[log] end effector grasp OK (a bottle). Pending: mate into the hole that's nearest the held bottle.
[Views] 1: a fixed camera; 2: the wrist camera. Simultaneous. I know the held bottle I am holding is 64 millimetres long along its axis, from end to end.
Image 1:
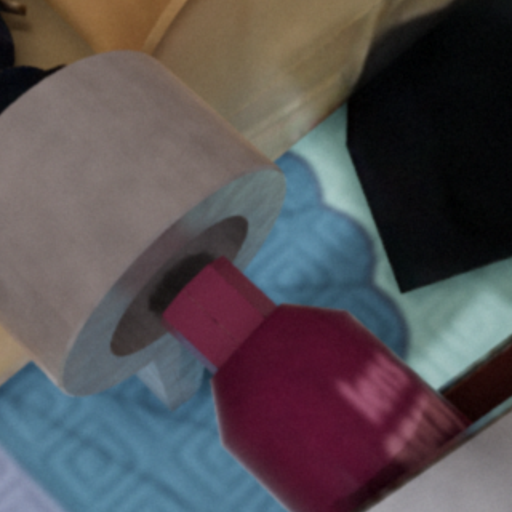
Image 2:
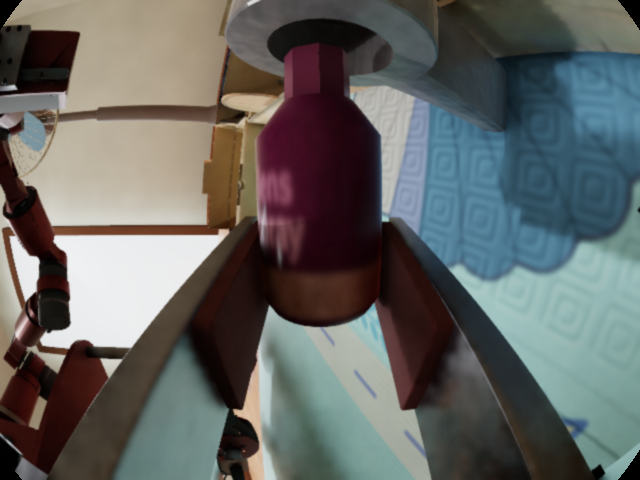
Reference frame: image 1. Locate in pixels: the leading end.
(191, 289)
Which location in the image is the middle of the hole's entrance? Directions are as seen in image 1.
(182, 287)
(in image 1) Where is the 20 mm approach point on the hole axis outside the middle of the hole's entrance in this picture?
(262, 366)
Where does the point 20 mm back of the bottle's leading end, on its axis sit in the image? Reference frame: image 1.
(276, 369)
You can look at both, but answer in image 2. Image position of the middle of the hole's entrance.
(329, 52)
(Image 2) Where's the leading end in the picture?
(316, 56)
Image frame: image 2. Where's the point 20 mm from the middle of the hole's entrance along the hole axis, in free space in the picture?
(321, 123)
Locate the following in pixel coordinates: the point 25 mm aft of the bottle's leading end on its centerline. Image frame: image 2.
(319, 151)
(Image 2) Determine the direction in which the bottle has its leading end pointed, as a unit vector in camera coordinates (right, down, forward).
[-0.02, -0.97, -0.25]
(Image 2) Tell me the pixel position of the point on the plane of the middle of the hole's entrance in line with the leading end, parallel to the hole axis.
(317, 48)
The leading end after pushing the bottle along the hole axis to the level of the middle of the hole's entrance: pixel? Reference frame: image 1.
(181, 280)
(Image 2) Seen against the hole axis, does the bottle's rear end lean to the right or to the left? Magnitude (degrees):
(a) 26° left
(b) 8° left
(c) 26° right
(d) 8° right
d
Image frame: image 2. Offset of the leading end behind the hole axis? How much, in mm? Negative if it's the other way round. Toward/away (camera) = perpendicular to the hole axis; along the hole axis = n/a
-1.4
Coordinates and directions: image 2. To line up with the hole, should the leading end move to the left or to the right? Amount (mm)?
3.2 mm right
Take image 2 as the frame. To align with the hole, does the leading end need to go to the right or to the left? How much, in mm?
3.2 mm right
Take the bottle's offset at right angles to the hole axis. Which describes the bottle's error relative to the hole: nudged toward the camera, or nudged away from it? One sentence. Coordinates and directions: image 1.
It's nudged toward the camera.
